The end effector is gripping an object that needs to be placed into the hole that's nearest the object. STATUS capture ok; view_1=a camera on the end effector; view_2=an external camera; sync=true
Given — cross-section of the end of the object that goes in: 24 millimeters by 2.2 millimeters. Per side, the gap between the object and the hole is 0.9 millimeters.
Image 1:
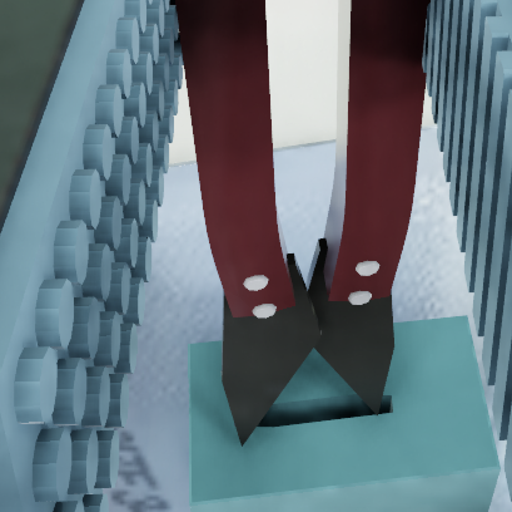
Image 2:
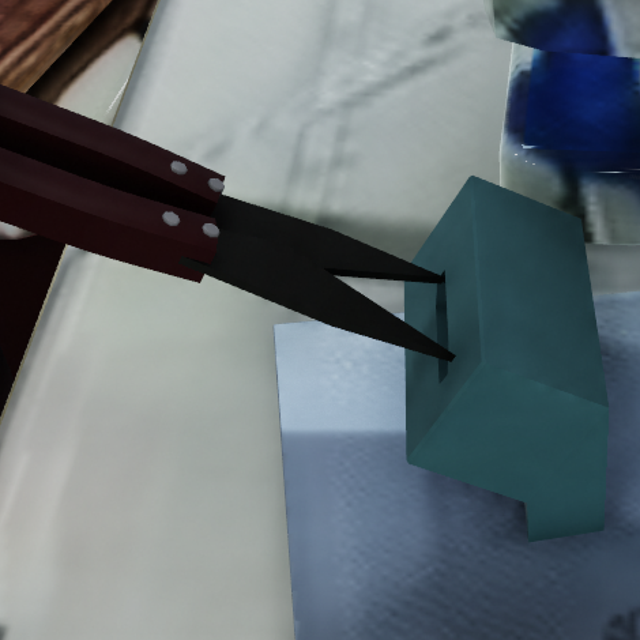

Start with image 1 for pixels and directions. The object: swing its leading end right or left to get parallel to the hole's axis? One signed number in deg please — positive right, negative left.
0
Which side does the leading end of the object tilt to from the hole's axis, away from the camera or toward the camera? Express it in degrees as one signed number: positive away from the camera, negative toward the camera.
0
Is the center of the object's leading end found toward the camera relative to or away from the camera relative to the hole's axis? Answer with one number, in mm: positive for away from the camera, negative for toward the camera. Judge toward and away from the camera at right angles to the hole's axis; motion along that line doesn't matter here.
-3
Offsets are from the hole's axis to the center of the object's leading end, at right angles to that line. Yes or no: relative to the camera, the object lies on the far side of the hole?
No
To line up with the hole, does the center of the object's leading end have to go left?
No
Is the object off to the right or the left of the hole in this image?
The left
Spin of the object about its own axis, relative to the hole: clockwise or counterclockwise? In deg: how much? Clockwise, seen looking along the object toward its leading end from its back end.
Counterclockwise, 7°
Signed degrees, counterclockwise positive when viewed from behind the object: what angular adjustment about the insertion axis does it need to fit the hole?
-7
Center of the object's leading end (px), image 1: (309, 426)
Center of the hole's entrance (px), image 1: (313, 410)
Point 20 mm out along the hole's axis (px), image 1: (312, 350)
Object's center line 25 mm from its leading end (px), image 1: (308, 348)
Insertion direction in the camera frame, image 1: [-0.02, 0.71, 0.71]
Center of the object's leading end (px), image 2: (448, 318)
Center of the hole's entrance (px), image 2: (442, 325)
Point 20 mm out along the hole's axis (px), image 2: (337, 287)
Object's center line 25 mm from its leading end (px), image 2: (315, 270)
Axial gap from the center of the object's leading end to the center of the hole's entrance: 0 mm
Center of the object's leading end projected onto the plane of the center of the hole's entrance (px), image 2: (449, 318)
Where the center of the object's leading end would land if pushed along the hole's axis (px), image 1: (309, 427)
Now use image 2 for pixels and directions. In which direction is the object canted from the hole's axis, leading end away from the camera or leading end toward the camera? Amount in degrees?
Toward, 1°
